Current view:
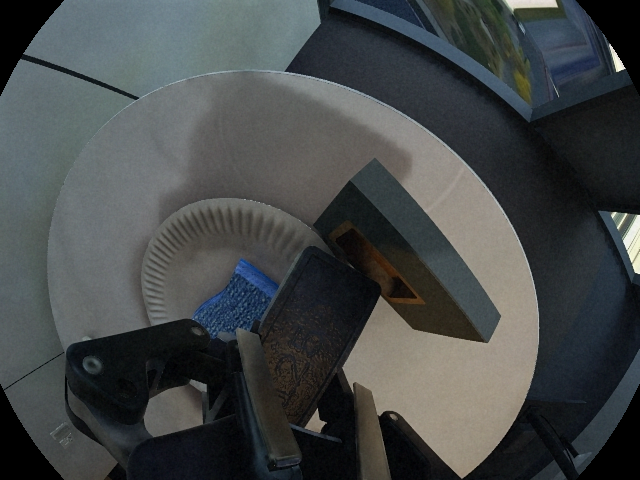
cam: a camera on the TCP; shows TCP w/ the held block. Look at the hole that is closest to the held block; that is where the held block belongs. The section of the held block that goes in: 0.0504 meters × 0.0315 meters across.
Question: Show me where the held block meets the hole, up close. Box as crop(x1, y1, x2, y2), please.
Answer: crop(180, 90, 510, 420)
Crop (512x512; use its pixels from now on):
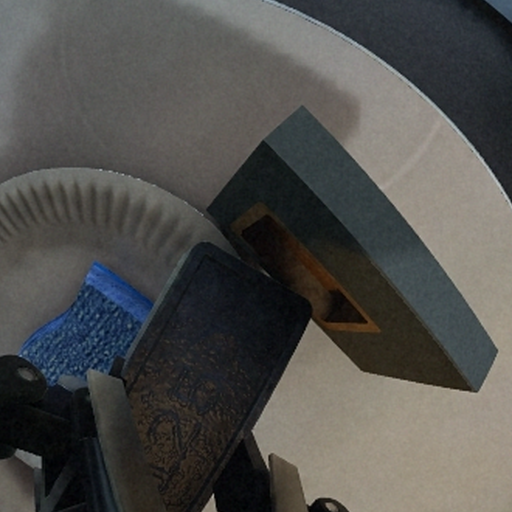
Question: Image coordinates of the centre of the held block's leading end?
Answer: (249,274)
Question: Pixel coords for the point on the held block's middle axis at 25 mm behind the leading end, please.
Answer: (218,331)
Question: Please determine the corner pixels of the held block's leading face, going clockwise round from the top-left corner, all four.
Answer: (191,248), (204,237), (315,302), (283,301)
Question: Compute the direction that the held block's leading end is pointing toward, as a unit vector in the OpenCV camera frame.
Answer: [0.48, -0.84, 0.25]
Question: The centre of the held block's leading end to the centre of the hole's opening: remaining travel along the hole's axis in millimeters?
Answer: 8.3 mm
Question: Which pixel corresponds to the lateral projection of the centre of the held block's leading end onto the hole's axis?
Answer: (286,292)
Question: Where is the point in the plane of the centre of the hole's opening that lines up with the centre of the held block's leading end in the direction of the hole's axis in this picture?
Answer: (263,259)
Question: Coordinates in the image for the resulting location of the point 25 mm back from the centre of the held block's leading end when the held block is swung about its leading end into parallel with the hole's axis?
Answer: (204,320)
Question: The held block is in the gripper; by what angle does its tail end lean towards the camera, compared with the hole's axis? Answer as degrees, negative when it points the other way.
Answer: -5.5
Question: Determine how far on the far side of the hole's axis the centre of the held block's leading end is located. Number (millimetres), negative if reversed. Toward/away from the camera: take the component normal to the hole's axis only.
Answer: 13.5
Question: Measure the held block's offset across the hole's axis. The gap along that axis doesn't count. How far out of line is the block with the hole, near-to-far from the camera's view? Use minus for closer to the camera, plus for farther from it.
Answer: +13.5 mm
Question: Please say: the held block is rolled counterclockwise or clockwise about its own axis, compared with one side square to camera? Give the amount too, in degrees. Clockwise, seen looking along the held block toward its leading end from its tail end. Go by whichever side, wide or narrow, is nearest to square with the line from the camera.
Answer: 13.8 degrees clockwise
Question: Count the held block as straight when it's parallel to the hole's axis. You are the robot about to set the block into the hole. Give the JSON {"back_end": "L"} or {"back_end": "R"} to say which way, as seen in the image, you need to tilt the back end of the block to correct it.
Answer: {"back_end": "L"}
